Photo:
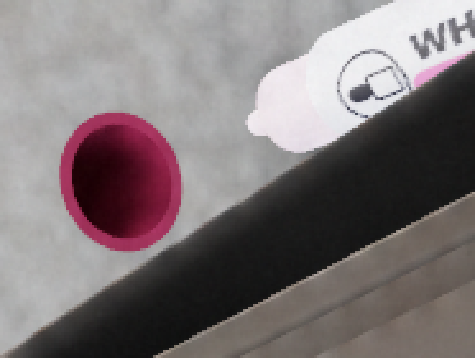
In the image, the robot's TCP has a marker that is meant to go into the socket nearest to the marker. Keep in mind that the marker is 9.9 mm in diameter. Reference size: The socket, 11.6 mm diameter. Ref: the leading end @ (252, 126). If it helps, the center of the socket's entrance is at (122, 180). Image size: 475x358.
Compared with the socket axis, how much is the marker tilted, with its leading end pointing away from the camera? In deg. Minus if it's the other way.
-1
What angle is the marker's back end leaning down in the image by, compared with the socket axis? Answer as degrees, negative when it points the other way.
0
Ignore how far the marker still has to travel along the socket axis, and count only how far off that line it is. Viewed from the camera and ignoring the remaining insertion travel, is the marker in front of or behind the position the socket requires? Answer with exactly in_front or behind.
in_front
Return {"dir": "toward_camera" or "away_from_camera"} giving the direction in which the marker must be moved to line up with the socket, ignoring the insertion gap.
{"dir": "away_from_camera"}
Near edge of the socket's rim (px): (75, 200)
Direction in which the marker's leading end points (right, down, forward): [-0.64, 0.33, 0.70]
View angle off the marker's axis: 39°
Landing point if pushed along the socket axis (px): (108, 184)
